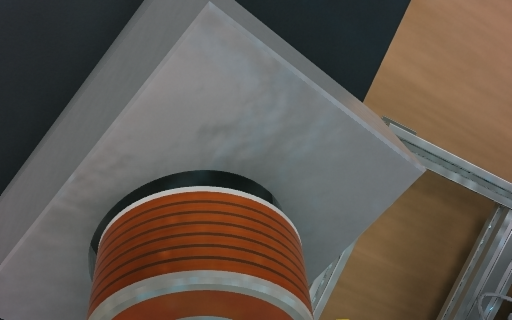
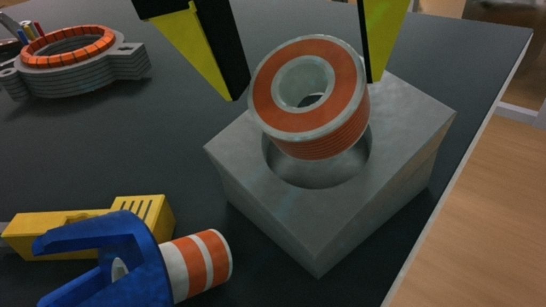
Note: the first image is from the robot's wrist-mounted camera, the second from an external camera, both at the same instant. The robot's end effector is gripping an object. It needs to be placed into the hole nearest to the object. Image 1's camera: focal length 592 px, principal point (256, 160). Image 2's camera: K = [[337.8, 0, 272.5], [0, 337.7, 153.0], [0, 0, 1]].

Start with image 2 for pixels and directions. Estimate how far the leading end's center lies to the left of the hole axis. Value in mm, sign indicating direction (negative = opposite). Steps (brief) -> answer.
Leading end at (317, 113), hole at (315, 138)
Gap along the axis ≈ 8.9 mm
Pushed straight in, it lands at (317, 124)
Its miss has a component of 3.4 px to the right
Scale that way ≈ 2.29 px/mm
Offset = 3.4 / 2.29 = 1.5 mm
=> -1.5
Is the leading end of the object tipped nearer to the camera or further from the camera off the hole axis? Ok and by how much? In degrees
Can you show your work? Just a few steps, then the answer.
Leading end at (317, 113)
20 mm back along its center line: (304, 88)
If it were straight, that would be at (314, 81)
The difference has a component of 4.7 px nearer to the camera
At about 2.09 px/mm, that's 4.7 / 2.09 = 2.2 mm
Its rear end leans asin(2.2 / 20) = 6° that way, so its leading end points further from the camera
=> Further, 6 degrees
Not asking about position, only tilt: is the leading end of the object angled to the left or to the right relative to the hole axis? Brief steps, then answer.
Leading end at (317, 113)
20 mm back along its center line: (304, 88)
If it were straight, that would be at (314, 81)
The difference has a component of 10.9 px to the left
At about 2.72 px/mm, that's 10.9 / 2.72 = 4.0 mm
Its rear end leans asin(4.0 / 20) = 12° that way, so its leading end points to the right
=> Right
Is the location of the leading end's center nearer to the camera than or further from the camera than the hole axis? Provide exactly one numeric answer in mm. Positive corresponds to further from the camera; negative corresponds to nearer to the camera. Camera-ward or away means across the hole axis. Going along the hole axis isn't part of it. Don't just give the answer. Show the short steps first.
Image 2: leading end at (317, 113), hole at (315, 138)
Image 1: leading end at (201, 256), hole at (192, 254)
Let g be the gap along the axis, d the offset away from image 2's camera, and s the offset to the right in image 2
s ≈ 1.5 mm
In image 2 it looks 10.6 mm out along the axis: 0.52 g + 0.85 d - 0.01 s = 10.6
In image 1 it looks 1.0 mm out along the axis: 0.68 g - 0.73 d + 0.03 s = 1.0
Solving: g = 8.9 mm, d = 7.0 mm
=> 7.0
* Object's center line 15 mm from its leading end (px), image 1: (201, 314)
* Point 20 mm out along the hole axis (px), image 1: (209, 317)
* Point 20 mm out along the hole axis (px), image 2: (313, 111)
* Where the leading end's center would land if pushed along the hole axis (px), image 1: (194, 230)
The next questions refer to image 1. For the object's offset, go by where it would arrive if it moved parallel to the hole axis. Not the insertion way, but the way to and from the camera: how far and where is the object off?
6.9 mm too close to the camera
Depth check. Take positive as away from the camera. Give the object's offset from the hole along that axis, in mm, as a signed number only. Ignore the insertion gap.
-6.9
